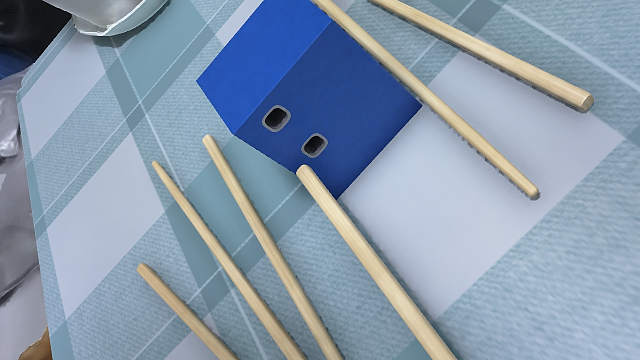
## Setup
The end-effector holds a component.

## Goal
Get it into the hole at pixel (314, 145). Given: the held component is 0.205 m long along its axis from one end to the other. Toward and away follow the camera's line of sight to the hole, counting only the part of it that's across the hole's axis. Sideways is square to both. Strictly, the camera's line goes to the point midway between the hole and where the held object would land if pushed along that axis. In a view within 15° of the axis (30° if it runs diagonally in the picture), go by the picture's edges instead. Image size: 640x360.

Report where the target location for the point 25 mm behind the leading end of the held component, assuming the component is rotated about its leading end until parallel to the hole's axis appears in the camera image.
(335, 212)
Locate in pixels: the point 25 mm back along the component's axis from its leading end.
(334, 213)
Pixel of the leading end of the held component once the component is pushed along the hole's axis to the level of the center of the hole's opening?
(299, 166)
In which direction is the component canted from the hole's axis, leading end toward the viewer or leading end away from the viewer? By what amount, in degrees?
Toward, 1°
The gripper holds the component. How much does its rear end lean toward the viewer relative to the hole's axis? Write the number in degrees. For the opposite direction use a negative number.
-1
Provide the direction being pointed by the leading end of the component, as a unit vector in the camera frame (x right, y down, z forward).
[-0.44, -0.57, 0.70]
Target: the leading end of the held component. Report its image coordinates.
(303, 170)
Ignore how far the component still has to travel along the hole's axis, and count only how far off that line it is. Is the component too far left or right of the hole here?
left
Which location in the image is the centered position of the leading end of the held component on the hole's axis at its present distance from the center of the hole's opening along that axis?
(318, 149)
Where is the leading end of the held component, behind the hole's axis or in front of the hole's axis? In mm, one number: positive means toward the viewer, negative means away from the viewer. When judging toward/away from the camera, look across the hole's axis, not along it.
-3.3
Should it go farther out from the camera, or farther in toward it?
Farther in toward the camera, 3.3 mm.
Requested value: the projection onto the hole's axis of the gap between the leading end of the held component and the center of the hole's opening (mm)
2.7 mm
